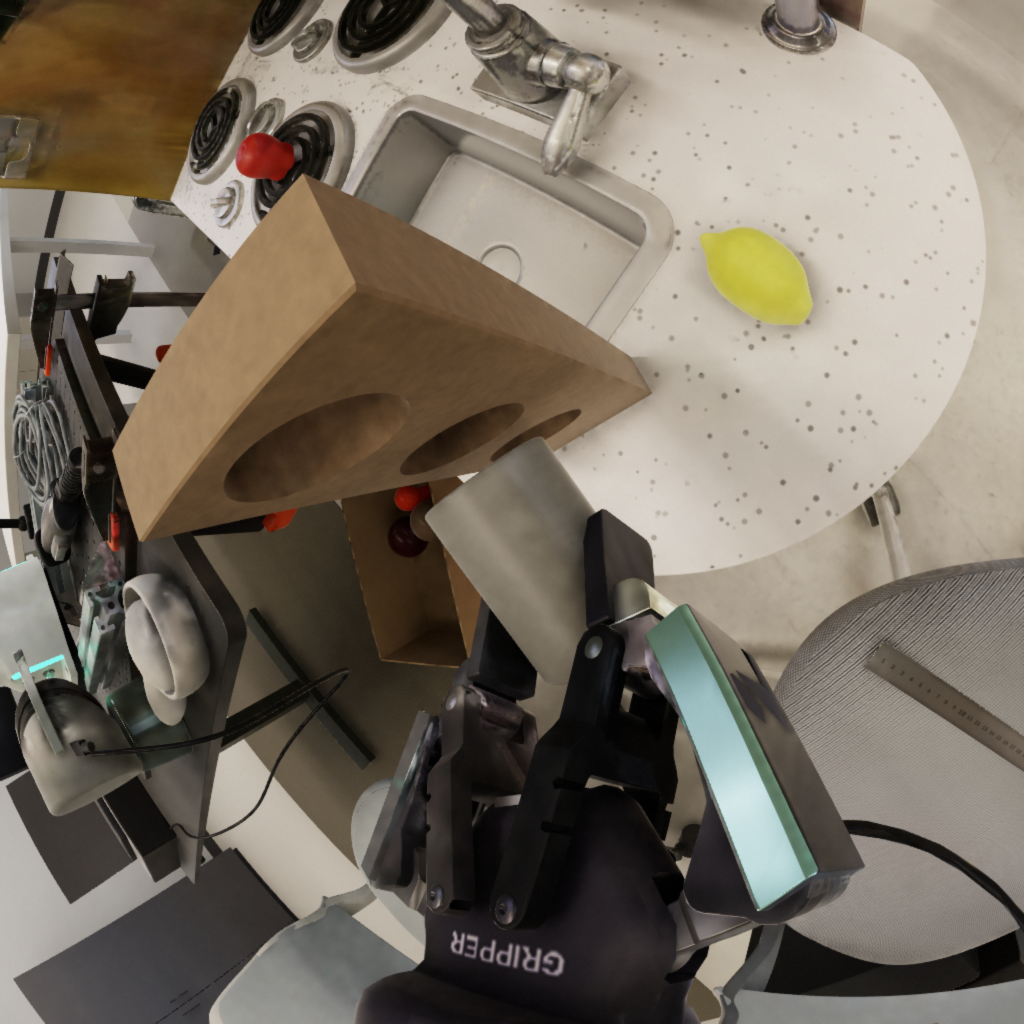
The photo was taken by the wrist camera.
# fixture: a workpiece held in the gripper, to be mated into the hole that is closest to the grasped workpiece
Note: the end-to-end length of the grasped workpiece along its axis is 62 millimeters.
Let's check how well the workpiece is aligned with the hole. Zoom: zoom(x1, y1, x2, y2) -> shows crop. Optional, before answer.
zoom(310, 250, 690, 630)
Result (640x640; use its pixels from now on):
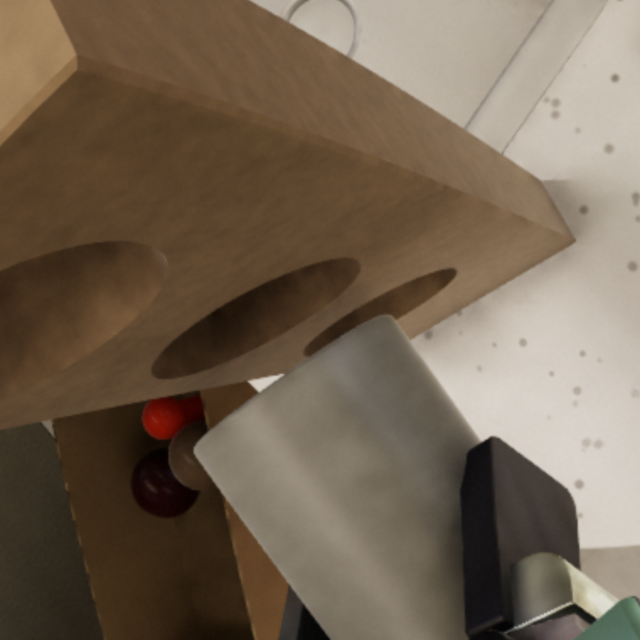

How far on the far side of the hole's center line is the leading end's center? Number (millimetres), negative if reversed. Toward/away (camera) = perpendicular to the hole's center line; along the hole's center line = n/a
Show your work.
Leading end at (289, 380), hole at (257, 321)
Gap along the axis ≈ 13.6 mm
Pushed straight in, it lands at (254, 314)
Its miss has a component of 7.5 px to the near side
Scale that way ≈ 1.25 px/mm
Offset = 7.5 / 1.25 = 6.0 mm
Answer: -6.0

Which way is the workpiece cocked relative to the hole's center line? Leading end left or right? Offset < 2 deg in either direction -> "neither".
left

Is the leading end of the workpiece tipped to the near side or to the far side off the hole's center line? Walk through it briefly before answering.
If it were straight, the workpiece would be seen about 82° from end-on
It's seen about 85° from end-on
Its back end leans 85 - 82 = 3° to the far side, so its leading end points to the near side
Answer: near side

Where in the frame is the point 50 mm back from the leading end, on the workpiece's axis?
(452, 607)

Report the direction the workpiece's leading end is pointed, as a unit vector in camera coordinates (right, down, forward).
[-0.58, -0.81, -0.01]

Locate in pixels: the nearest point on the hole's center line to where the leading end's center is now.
(291, 385)

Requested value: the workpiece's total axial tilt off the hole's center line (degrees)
9 deg
